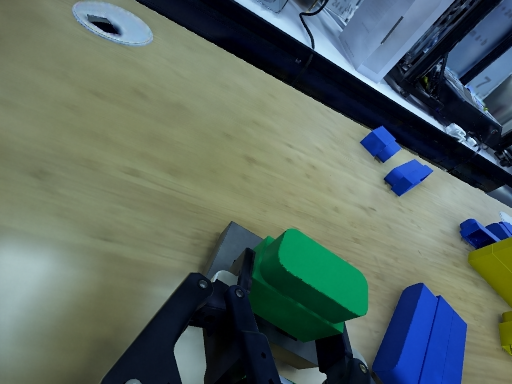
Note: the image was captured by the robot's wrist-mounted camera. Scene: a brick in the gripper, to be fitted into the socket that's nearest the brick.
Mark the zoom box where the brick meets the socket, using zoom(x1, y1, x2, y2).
zoom(190, 194, 380, 384)
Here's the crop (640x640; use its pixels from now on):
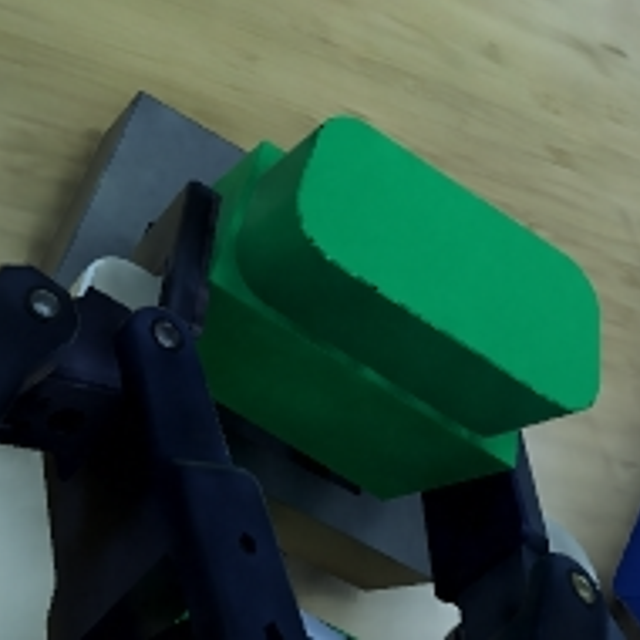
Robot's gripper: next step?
Twist the brick 3° counterclockwise, as seen from its back end. Shift the brick 2.2 mm toward the top of the picture. Then guide it straight in.
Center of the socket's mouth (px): (251, 353)
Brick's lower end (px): (277, 351)
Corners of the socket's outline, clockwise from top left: (149, 219), (383, 349), (360, 497), (94, 357)
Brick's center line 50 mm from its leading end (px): (427, 273)
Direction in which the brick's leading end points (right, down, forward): [-0.46, 0.55, 0.69]
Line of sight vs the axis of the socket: 33°
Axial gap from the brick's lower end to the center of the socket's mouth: 10.2 mm
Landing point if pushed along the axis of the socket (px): (254, 364)
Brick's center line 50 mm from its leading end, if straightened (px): (426, 273)
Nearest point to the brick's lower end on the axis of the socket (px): (274, 340)
